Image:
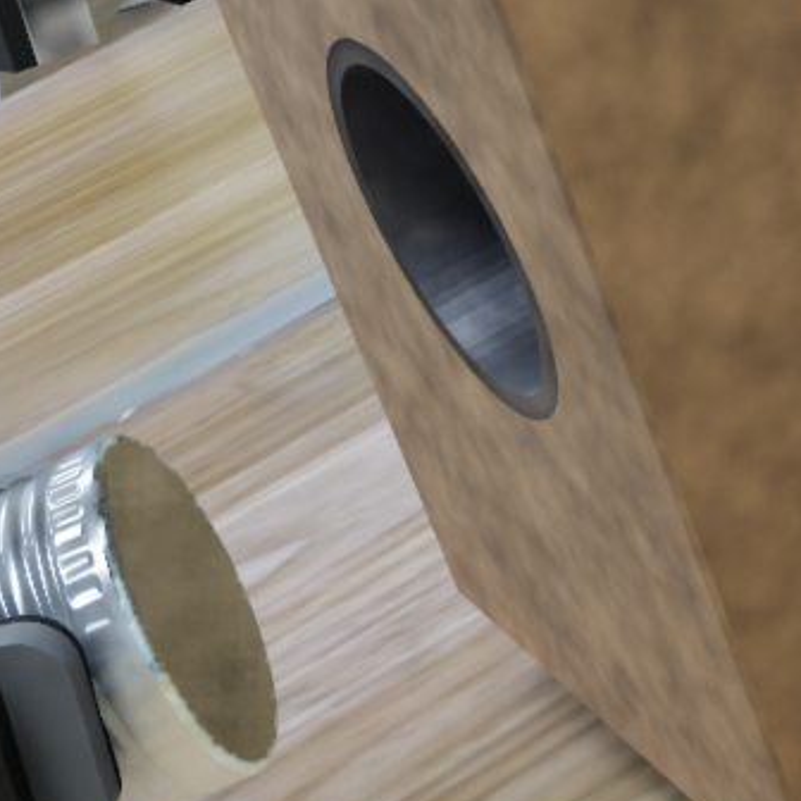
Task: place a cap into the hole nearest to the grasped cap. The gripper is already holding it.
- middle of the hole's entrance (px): x=439, y=231
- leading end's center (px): x=194, y=599
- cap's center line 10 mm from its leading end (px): x=103, y=640
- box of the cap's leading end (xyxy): [102, 432, 282, 770]
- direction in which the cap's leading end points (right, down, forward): [0.90, -0.41, -0.17]
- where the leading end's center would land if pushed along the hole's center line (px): x=523, y=409

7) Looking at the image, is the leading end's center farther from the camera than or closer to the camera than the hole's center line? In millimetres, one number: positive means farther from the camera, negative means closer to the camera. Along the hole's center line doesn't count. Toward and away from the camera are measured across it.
5.8

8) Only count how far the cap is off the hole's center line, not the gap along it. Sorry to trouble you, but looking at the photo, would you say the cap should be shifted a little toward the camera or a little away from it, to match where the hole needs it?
toward

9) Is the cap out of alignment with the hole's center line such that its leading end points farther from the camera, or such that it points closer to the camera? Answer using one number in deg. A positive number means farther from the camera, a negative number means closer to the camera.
-26

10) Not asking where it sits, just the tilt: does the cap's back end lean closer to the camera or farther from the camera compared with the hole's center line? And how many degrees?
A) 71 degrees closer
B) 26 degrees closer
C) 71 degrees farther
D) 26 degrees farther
D

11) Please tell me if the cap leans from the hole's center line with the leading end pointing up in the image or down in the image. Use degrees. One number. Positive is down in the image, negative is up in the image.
5

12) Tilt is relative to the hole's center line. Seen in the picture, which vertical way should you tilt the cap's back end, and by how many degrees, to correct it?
Down, 5°
